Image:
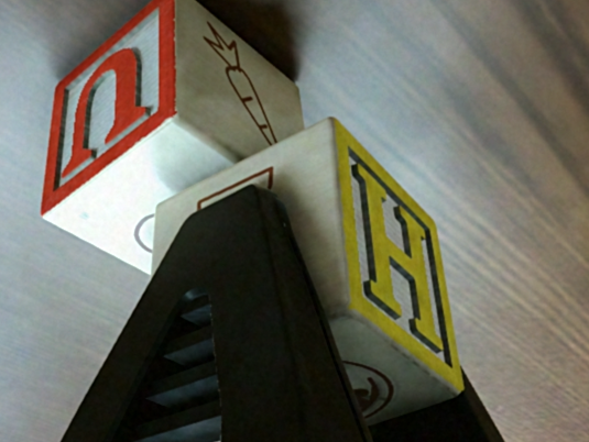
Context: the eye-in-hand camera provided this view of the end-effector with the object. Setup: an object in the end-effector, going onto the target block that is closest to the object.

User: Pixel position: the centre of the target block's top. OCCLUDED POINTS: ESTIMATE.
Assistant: (180, 217)
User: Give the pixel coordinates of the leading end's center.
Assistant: (299, 210)
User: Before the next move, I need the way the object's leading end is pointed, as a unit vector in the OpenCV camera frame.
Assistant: [-0.04, -0.82, 0.57]
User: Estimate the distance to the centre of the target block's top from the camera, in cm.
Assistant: 12.9 cm
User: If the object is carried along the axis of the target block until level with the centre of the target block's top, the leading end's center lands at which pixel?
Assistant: (297, 193)
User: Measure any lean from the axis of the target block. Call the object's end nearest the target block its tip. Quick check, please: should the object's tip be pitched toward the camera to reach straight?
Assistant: No
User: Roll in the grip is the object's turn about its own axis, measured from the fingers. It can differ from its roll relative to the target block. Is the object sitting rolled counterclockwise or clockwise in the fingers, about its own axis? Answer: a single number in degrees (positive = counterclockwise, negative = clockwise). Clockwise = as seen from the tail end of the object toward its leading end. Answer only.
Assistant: -5
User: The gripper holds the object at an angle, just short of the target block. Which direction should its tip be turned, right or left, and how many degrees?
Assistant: Left, 3 degrees
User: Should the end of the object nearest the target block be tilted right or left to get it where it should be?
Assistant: left
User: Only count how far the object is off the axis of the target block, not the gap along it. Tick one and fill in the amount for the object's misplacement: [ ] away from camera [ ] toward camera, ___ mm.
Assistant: Toward camera, 3.8 mm
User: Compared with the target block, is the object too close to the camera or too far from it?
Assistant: Too close
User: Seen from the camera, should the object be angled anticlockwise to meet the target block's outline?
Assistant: Yes
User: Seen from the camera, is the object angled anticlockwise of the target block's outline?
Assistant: No
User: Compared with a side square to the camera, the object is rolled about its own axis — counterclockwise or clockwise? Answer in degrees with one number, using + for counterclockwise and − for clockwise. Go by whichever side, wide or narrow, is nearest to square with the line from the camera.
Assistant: +33
